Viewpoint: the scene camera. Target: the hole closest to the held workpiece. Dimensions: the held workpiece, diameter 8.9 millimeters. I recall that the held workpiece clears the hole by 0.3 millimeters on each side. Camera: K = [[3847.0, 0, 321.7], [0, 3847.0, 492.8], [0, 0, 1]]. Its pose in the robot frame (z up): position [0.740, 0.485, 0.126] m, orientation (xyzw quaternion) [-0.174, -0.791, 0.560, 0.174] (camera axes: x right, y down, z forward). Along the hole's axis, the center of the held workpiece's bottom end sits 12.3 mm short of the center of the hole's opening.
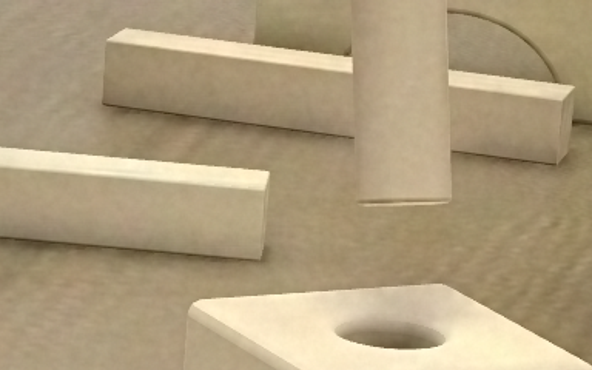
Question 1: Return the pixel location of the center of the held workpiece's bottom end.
(403, 204)
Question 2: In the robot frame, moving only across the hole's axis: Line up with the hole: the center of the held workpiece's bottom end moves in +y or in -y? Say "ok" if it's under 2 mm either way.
ok
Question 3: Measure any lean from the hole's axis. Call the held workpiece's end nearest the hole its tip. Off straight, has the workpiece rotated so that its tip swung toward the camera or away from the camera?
Toward the camera
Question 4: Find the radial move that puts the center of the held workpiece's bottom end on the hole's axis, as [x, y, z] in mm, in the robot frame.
[0.0, -0.3, 0.0]
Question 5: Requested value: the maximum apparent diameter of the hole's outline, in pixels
109
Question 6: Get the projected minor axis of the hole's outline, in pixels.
30
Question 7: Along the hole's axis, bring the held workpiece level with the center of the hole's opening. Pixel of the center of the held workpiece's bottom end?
(392, 331)
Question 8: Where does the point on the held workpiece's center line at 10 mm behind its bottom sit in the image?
(401, 96)
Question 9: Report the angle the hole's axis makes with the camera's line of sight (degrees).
74
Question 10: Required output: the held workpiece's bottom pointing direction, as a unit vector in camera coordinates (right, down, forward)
[0.03, 1.00, 0.04]
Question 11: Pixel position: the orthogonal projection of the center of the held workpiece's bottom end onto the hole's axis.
(402, 203)
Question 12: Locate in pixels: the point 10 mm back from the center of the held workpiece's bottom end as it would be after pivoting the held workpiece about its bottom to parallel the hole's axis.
(413, 98)
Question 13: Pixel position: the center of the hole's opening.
(390, 331)
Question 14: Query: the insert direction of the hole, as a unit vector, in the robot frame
[0.00, 0.00, -1.00]
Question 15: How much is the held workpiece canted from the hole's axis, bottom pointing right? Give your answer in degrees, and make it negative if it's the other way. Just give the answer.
7
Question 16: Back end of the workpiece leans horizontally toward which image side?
Left
